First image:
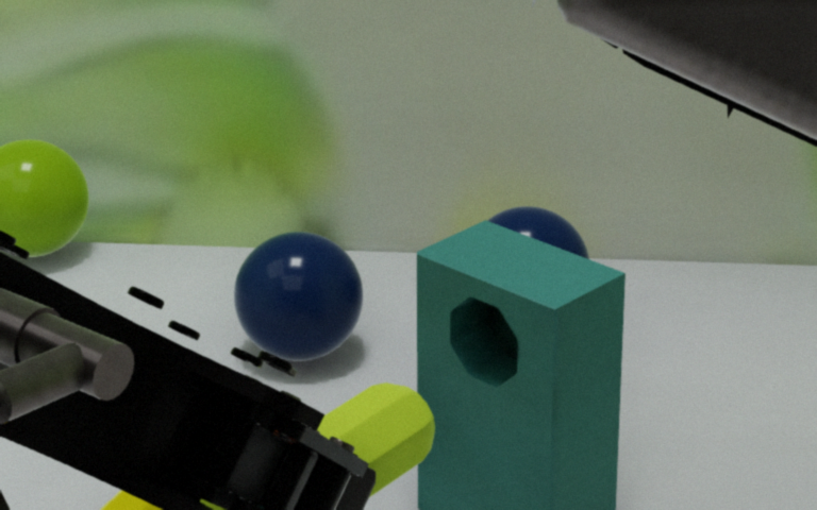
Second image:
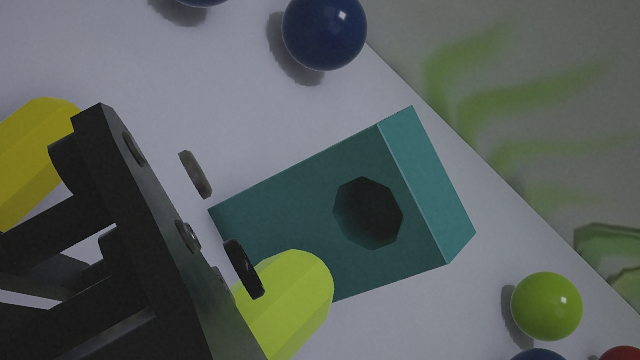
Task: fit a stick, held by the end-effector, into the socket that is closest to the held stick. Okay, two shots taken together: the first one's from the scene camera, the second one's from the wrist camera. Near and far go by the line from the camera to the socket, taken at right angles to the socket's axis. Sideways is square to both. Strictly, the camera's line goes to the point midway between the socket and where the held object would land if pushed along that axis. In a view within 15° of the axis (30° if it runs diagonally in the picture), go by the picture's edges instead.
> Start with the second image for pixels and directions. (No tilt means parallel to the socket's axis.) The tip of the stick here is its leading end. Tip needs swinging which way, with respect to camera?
Away from the camera.

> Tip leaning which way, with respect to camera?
Toward the camera.

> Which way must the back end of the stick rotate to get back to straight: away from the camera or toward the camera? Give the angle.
Toward the camera, 2.9°

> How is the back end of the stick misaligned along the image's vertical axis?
Tilted down

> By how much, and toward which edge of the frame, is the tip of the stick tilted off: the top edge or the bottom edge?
3.4° toward the top edge

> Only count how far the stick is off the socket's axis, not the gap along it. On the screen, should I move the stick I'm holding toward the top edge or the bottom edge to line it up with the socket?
top

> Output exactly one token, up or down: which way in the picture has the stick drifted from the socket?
down

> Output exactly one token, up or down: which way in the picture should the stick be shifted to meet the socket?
up

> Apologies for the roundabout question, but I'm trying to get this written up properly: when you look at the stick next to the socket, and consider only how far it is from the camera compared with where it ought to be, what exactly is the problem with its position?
It's too far from the camera

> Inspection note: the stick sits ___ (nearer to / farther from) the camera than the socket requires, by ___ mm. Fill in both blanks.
Farther from, 5.7 mm

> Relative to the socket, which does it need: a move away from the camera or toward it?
toward
